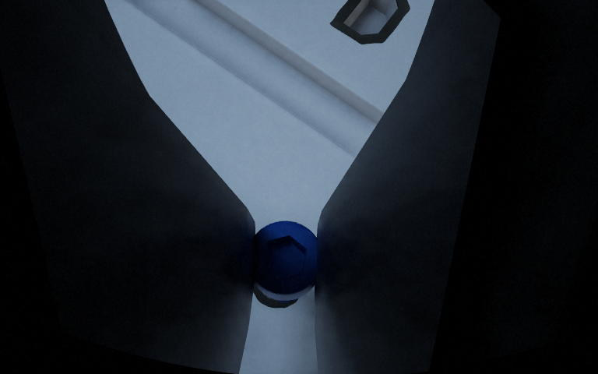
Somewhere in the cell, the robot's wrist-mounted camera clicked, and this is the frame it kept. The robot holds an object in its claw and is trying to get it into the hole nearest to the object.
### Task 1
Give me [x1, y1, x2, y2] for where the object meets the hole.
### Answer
[220, 220, 370, 370]
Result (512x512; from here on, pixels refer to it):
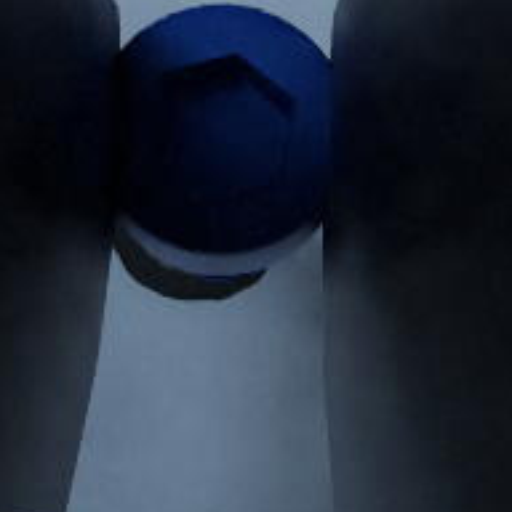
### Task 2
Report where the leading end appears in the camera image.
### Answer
[226, 214]
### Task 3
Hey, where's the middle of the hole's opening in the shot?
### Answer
[193, 211]
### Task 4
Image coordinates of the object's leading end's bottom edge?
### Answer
[225, 281]
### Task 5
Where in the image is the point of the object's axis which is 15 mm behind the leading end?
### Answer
[223, 172]
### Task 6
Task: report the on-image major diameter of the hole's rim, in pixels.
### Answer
126
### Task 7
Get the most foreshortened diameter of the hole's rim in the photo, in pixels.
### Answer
122
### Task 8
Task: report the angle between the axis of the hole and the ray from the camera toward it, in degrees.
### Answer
12
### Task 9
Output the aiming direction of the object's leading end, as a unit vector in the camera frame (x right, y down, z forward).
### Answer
[-0.01, 0.30, 0.95]
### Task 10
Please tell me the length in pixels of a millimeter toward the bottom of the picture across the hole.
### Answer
14.0
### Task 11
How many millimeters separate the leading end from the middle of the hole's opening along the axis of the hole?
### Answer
Unclear from nearly end-on: roughly 14 to 30 mm. A look from the side would help.
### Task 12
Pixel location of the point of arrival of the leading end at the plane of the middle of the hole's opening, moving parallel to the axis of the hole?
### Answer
[200, 262]
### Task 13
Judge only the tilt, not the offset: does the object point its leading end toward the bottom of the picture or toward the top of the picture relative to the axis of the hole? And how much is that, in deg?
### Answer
2° up
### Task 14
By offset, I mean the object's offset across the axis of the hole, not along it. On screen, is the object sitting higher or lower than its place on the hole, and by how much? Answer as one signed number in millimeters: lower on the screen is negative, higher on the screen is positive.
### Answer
-4 mm
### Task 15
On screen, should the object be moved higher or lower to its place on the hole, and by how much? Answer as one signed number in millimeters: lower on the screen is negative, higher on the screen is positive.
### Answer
+4 mm
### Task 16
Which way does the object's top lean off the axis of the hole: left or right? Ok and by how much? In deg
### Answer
6° left
